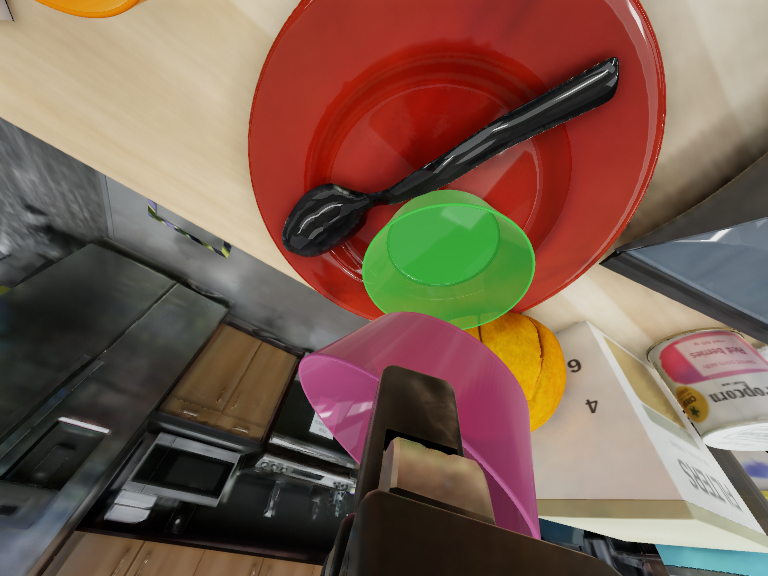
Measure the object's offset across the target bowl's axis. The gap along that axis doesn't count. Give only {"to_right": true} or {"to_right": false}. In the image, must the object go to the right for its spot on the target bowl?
{"to_right": true}

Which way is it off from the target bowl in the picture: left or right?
Left

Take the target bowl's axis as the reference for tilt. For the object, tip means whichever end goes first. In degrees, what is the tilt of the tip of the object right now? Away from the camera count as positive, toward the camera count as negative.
+11.0°

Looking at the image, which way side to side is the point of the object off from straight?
Right

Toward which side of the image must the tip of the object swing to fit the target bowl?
Left

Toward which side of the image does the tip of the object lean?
Right

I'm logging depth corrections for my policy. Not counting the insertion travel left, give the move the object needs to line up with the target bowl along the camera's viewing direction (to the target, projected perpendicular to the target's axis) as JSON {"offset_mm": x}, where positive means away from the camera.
{"offset_mm": -13.7}
